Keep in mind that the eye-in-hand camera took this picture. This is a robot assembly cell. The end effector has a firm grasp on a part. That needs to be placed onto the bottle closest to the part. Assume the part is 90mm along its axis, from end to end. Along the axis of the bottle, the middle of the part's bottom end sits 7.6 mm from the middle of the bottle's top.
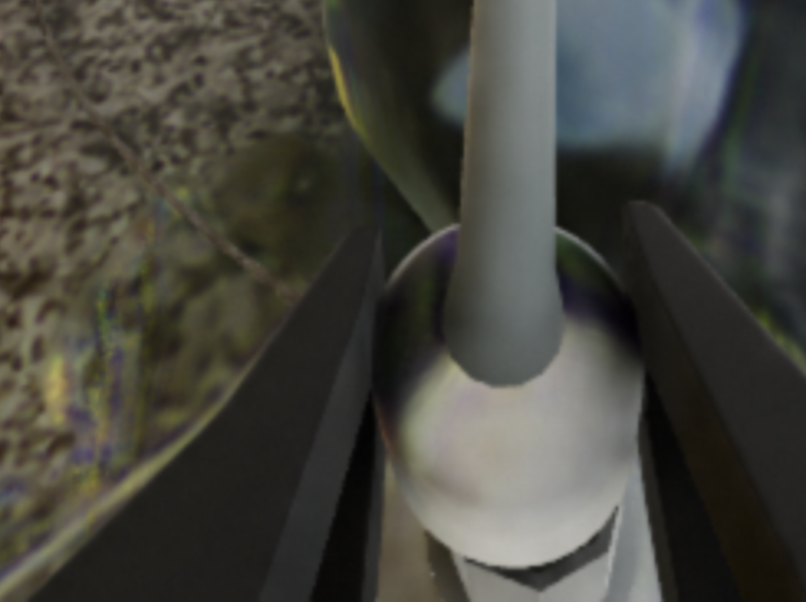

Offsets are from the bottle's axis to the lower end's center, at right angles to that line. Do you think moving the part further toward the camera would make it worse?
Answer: No

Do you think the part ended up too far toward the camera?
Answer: No

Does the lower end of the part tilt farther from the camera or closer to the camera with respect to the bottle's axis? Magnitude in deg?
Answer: Farther, 3.0°
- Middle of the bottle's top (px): (529, 476)
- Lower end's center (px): (509, 420)
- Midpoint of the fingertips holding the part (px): (501, 265)
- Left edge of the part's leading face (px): (386, 422)
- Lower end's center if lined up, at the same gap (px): (528, 447)
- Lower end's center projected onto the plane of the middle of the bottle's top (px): (511, 450)
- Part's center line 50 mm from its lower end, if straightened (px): (492, 128)
